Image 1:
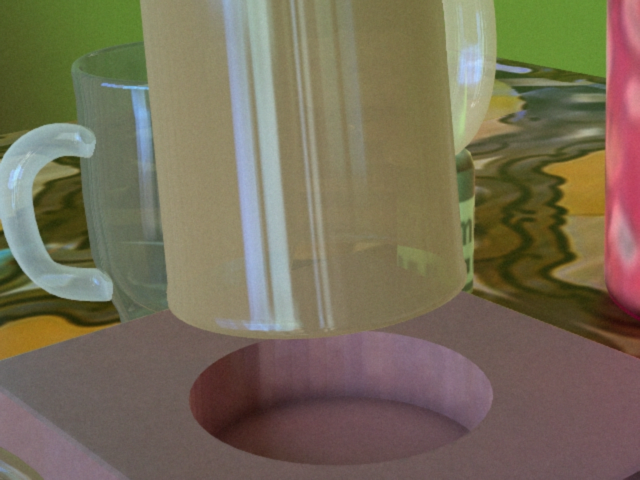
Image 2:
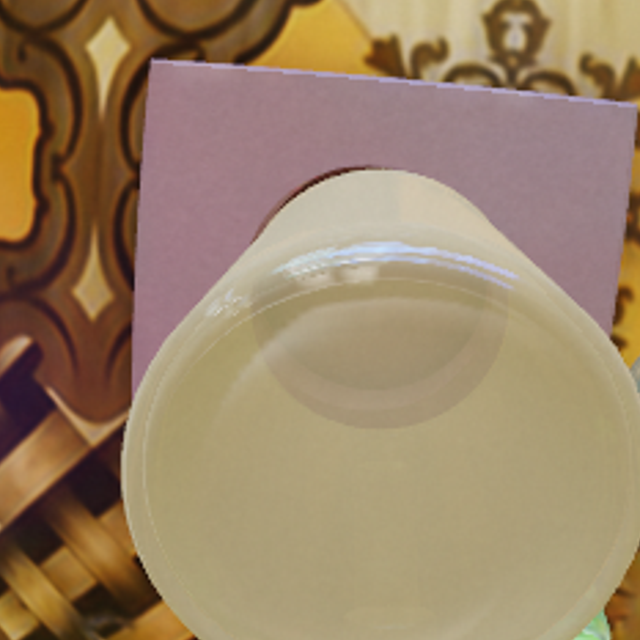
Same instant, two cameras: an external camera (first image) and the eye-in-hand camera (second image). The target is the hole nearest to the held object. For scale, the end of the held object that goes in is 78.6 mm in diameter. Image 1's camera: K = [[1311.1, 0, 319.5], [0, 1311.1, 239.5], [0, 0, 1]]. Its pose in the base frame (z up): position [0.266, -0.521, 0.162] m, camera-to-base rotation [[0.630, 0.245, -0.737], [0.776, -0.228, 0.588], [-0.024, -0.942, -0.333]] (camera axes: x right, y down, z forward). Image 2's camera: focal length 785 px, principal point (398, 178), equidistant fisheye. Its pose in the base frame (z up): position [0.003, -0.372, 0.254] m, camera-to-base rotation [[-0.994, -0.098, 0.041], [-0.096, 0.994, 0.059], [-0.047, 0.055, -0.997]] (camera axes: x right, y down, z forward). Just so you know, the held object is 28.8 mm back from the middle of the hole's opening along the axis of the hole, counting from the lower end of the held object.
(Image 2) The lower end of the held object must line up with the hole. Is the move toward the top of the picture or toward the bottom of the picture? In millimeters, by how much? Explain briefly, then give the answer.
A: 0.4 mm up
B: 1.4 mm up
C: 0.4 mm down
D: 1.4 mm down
Leading end at (380, 307), hole at (366, 292)
Gap along the axis ≈ 28.8 mm
Pushed straight in, it lands at (386, 288)
Its miss has a component of 4.2 px toward the top of the picture
Scale that way ≈ 3.04 px/mm
Offset = 4.2 / 3.04 = 1.4 mm
=> D
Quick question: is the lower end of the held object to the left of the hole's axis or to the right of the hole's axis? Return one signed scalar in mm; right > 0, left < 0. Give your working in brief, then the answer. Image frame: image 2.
Leading end at (380, 307), hole at (366, 292)
Gap along the axis ≈ 28.8 mm
Pushed straight in, it lands at (386, 288)
Its miss has a component of 20.3 px right
Scale that way ≈ 3.11 px/mm
Offset = 20.3 / 3.11 = 6.5 mm
=> 6.5
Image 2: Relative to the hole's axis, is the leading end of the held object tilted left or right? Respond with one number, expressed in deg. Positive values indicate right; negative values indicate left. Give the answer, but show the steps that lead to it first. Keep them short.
Leading end at (380, 307)
50 mm back along its center line: (382, 354)
If it were straight, that would be at (364, 356)
The difference has a component of 17.6 px right
At about 4.49 px/mm, that's 17.6 / 4.49 = 3.9 mm
Its back end leans asin(3.9 / 50) = 4° that way, so its leading end points left
=> -4
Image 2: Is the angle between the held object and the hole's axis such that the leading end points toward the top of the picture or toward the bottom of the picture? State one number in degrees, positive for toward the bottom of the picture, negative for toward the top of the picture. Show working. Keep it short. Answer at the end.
Leading end at (380, 307)
50 mm back along its center line: (382, 354)
If it were straight, that would be at (364, 356)
The difference has a component of 1.9 px toward the top of the picture
At about 4.29 px/mm, that's 1.9 / 4.29 = 0.4 mm
Its back end leans asin(0.4 / 50) = 0° that way
=> 0
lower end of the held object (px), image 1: (317, 285)
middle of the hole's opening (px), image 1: (340, 390)
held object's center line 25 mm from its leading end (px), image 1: (308, 194)
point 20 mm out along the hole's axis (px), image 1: (339, 321)
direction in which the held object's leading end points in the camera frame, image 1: [0.09, 0.95, 0.29]
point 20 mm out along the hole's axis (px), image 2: (360, 305)
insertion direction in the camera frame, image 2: [0.05, -0.05, 1.00]
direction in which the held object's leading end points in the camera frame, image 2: [-0.03, -0.05, 1.00]
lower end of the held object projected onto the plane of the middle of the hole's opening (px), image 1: (319, 384)
